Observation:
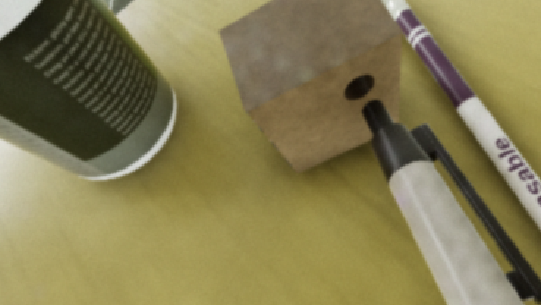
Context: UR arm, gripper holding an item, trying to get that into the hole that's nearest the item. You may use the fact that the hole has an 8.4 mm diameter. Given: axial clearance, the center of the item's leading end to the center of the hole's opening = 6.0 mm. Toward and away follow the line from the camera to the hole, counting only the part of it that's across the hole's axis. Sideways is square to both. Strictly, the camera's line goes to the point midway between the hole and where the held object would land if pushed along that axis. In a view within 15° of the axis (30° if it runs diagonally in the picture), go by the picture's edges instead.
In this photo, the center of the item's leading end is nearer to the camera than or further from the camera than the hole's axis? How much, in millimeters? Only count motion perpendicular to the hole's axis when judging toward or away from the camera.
Further, 1.8 mm
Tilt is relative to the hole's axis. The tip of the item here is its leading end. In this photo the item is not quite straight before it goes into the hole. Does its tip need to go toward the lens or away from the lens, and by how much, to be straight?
Toward the lens, 15.9°
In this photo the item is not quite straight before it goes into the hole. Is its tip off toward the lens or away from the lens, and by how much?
Away from the lens, 15.9°
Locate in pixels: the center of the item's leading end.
[371, 107]
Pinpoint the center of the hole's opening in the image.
[359, 88]
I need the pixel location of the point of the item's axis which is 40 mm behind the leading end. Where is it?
[450, 246]
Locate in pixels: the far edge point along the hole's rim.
[363, 96]
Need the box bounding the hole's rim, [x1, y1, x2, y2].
[343, 74, 374, 100]
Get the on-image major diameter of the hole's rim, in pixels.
35 px
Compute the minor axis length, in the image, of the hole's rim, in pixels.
19 px
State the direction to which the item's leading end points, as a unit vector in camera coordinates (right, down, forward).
[-0.18, -0.77, 0.61]
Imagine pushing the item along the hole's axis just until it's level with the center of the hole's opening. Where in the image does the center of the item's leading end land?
[362, 90]
